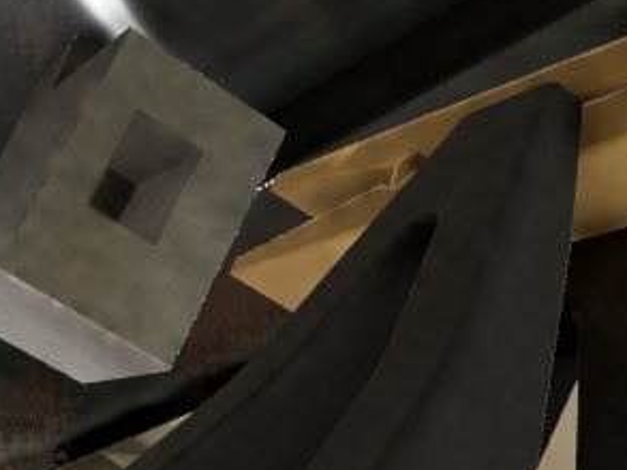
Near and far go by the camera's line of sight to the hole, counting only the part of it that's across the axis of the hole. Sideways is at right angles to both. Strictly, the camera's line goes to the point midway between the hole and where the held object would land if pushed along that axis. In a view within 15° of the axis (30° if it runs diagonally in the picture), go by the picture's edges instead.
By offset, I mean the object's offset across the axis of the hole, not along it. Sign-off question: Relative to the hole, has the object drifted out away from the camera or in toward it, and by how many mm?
Out away from the camera, 7.5 mm
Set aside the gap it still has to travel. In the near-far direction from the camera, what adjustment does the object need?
Move it nearer the camera.
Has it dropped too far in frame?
Yes
